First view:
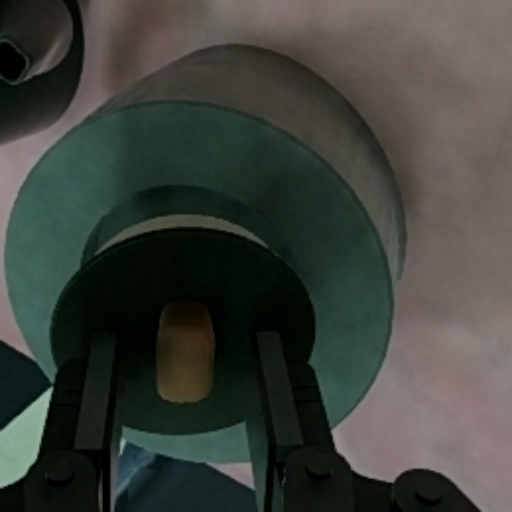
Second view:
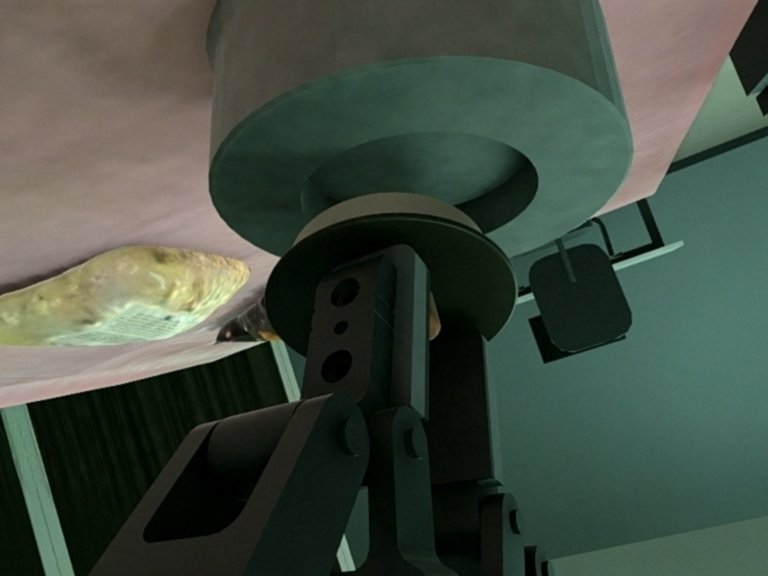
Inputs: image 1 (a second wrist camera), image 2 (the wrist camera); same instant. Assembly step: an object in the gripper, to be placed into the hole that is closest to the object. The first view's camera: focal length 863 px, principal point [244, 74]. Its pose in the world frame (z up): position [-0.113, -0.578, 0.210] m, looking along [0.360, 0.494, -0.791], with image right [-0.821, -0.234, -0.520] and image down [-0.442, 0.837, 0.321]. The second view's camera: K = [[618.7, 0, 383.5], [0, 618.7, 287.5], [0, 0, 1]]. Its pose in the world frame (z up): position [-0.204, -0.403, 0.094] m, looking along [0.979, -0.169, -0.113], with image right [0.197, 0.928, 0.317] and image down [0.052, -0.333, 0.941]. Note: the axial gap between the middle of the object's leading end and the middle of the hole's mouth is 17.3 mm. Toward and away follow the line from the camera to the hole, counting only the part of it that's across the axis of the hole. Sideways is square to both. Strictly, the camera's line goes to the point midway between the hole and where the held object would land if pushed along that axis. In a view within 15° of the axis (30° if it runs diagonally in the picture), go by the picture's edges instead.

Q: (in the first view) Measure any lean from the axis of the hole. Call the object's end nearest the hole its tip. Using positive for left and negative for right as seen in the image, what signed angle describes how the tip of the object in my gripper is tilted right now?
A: 19°
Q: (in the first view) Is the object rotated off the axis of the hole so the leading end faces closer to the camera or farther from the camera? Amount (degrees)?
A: 2 degrees closer
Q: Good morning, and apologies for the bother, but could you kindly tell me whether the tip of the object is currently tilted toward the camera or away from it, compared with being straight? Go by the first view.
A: Toward
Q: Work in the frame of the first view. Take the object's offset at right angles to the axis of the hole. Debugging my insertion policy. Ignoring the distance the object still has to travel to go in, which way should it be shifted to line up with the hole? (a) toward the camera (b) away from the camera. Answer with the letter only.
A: b
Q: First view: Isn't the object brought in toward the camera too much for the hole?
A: Yes
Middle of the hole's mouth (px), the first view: [189, 293]
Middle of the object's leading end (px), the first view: [183, 299]
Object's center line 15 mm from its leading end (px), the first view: [184, 344]
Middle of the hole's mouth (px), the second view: [418, 200]
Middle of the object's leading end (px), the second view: [389, 266]
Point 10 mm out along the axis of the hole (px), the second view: [421, 235]
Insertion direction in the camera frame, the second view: [-0.06, -0.93, 0.35]
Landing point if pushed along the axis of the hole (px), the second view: [385, 205]
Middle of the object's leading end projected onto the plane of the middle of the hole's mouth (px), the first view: [201, 266]
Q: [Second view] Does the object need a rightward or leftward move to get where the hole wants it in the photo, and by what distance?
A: Rightward, 8.9 mm
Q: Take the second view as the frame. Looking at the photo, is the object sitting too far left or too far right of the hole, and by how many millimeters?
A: Too far left, 8.9 mm
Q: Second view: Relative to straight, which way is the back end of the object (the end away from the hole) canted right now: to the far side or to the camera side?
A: Camera side
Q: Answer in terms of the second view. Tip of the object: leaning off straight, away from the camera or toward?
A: Away
